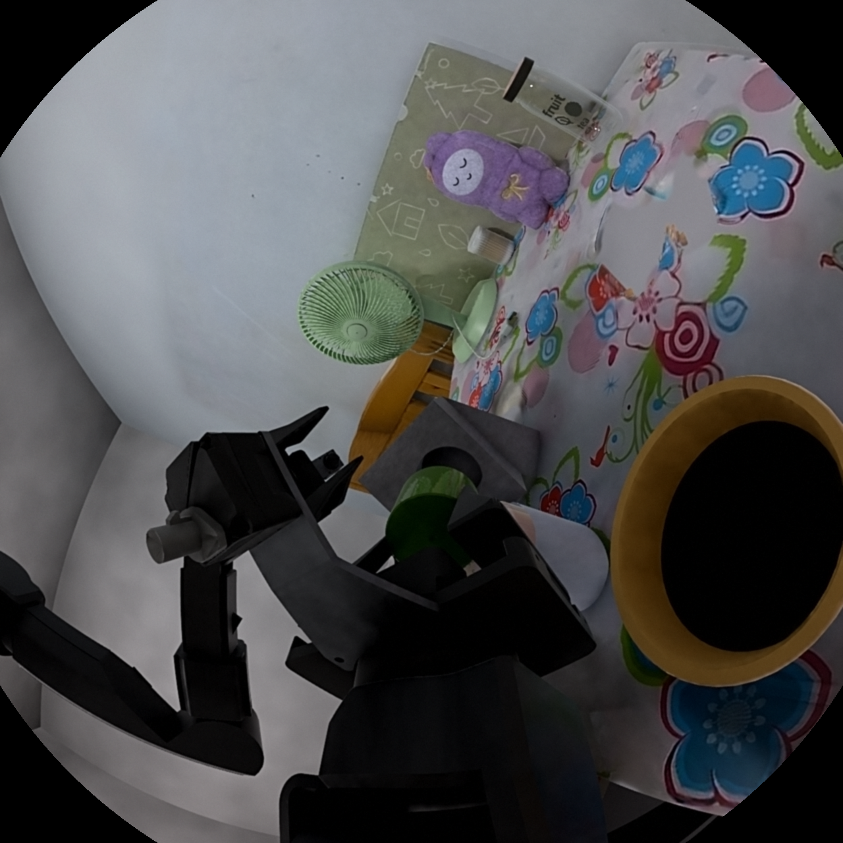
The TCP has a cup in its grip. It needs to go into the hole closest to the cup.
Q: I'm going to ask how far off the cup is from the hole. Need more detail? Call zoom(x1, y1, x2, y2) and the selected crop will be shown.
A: zoom(360, 410, 530, 580)
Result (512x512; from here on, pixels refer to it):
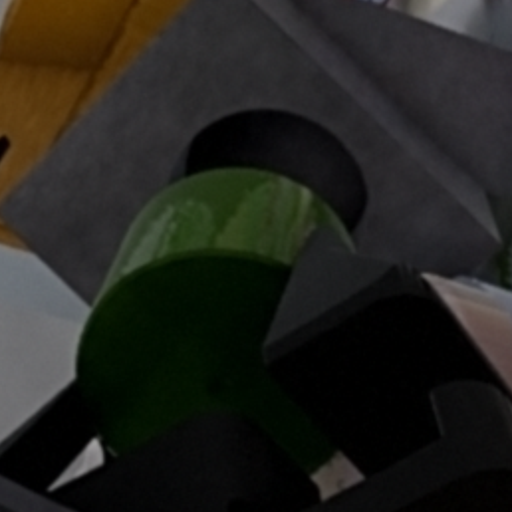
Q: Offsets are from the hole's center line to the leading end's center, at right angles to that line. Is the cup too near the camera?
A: No
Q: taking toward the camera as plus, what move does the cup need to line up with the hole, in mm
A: +2 mm
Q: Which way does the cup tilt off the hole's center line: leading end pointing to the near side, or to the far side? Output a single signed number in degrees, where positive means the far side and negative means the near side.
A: -1
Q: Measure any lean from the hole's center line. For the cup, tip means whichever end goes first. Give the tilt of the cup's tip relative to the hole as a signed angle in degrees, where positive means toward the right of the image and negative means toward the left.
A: -4°
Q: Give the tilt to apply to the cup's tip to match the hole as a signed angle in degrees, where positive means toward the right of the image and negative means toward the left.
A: +4°
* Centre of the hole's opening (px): [266, 208]
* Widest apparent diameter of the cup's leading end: 241 px
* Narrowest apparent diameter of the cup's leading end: 218 px
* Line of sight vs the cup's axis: 24 degrees
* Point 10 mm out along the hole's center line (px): [261, 220]
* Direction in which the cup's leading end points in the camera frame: [0.12, -0.17, 0.98]
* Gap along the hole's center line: 47 mm
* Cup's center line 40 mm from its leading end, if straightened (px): [206, 362]
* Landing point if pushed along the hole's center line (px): [263, 216]
